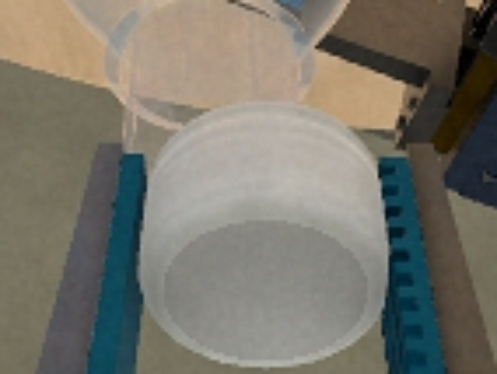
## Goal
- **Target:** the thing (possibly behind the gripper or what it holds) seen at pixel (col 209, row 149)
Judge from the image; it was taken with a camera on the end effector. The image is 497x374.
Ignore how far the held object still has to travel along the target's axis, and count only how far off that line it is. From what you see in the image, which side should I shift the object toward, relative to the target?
The left
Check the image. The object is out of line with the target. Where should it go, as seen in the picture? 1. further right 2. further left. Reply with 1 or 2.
2
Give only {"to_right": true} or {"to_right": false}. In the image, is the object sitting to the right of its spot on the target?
{"to_right": true}
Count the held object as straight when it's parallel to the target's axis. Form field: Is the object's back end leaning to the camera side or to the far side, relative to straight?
The back end leans 12° to the camera side.
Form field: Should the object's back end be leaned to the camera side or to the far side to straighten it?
The back end should be leaned 12° to the far side.
